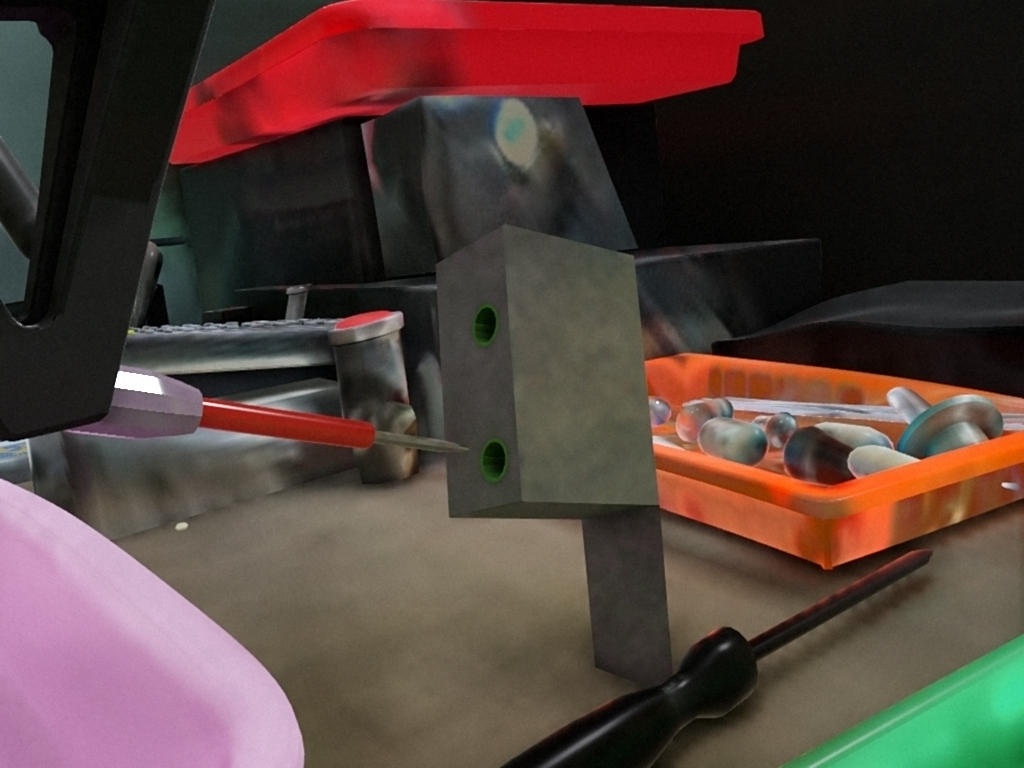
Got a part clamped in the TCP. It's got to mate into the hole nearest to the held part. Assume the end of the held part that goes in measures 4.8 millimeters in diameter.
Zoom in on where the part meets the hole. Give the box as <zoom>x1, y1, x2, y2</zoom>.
<zoom>330, 320, 540, 530</zoom>
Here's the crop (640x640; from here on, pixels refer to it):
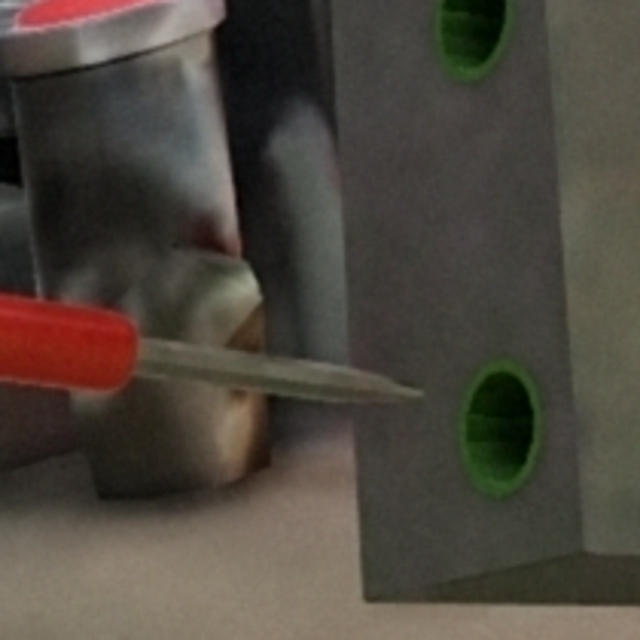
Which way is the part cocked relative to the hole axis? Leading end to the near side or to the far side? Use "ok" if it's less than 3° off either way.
ok
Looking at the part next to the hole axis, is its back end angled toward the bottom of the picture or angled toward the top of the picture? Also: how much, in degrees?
Up, 3°
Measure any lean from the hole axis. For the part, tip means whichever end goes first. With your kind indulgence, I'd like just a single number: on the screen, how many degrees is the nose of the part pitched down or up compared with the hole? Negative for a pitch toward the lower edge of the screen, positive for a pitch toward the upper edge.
-3°
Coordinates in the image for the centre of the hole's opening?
(499, 427)
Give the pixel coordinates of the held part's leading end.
(418, 394)
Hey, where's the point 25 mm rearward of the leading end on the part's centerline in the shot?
(73, 347)
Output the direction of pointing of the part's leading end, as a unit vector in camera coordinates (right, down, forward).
[0.77, 0.15, 0.62]
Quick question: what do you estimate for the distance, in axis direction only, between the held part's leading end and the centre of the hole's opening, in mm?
6.1 mm
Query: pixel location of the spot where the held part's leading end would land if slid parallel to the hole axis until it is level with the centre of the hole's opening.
(495, 400)
